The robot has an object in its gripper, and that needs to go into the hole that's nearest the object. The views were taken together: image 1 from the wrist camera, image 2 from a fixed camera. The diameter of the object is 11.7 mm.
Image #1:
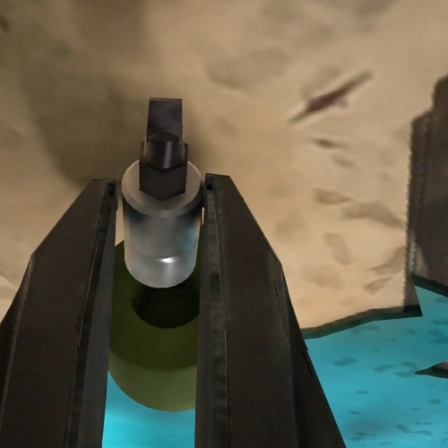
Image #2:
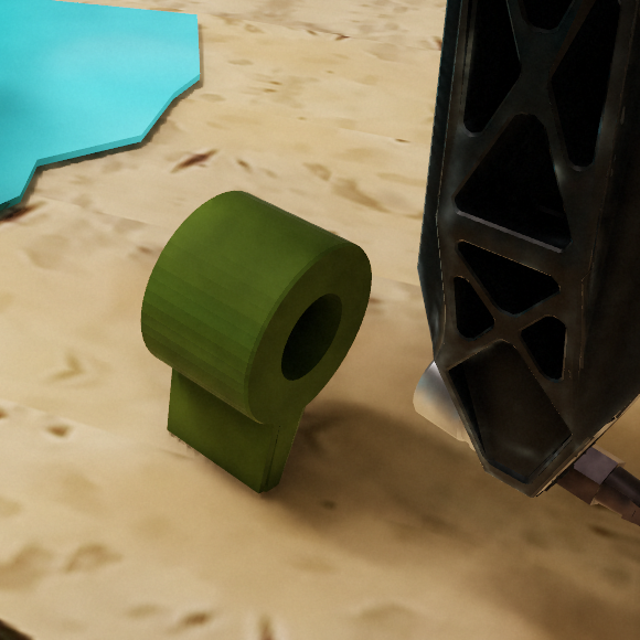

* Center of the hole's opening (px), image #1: (167, 291)
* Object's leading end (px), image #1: (160, 258)
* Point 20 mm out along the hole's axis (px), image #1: (162, 235)
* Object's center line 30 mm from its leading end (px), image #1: (164, 129)
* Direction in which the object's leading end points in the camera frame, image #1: [0.01, 0.67, 0.74]
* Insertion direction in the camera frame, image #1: [0.09, 0.65, 0.75]
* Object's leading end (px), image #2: (437, 376)
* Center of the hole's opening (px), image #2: (312, 337)
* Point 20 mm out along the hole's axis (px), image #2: (425, 400)
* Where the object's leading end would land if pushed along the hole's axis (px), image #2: (317, 311)
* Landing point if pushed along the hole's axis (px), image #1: (166, 315)
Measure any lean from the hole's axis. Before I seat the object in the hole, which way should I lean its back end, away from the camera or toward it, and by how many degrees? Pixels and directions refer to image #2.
Away from the camera, by 2 degrees.
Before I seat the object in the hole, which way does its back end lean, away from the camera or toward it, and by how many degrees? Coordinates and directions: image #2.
Toward the camera, by 2 degrees.
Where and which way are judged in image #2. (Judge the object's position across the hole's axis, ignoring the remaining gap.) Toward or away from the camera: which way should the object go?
Away from the camera
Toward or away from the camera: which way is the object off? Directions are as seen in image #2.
Toward the camera
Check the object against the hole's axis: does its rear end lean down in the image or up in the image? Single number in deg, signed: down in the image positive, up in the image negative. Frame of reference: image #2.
+4
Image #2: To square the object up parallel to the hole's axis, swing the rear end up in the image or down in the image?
Up
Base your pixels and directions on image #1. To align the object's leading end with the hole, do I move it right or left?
Right
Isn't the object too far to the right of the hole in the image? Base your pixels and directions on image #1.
No
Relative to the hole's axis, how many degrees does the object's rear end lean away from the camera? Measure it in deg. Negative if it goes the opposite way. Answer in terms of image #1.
+1
